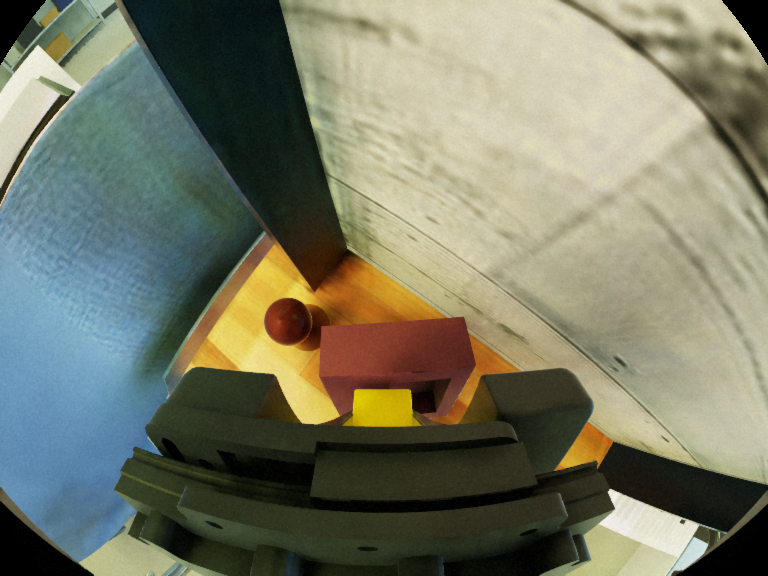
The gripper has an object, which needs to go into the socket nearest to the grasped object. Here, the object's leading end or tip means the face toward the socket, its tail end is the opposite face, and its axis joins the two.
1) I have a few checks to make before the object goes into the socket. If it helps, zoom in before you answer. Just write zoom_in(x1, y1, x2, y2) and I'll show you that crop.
zoom_in(260, 260, 520, 520)
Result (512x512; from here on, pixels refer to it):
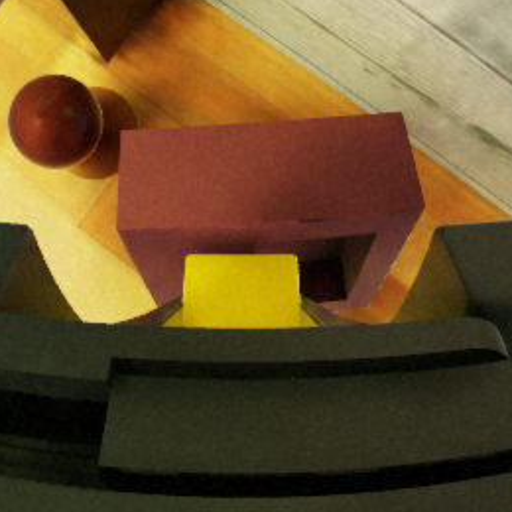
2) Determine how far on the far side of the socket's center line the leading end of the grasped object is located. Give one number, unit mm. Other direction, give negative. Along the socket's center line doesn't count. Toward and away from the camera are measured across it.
-6
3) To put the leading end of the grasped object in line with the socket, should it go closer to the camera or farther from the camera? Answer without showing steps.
farther
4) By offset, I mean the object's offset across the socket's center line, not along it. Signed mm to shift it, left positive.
-21 mm
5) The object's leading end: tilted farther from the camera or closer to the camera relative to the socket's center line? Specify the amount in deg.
farther, 15.0 deg
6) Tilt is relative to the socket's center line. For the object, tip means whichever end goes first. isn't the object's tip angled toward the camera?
no
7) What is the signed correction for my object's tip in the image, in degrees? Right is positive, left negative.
-2.7°
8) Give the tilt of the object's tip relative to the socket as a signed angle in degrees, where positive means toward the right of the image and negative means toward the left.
+2.7°
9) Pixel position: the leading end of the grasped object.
[242, 310]
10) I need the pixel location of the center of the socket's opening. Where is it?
[308, 276]
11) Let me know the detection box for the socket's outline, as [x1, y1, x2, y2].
[254, 232, 377, 308]
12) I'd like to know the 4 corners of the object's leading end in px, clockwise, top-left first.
[186, 252], [297, 252], [286, 353], [200, 353]
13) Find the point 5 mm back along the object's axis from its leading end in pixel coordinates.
[242, 324]
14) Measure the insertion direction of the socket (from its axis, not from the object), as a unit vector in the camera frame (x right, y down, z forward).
[-0.07, -0.77, 0.64]
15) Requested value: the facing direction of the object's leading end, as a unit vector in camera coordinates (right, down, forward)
[0.00, -0.58, 0.81]
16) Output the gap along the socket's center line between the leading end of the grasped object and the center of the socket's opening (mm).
11 mm
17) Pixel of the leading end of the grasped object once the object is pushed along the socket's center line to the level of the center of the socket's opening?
[240, 277]
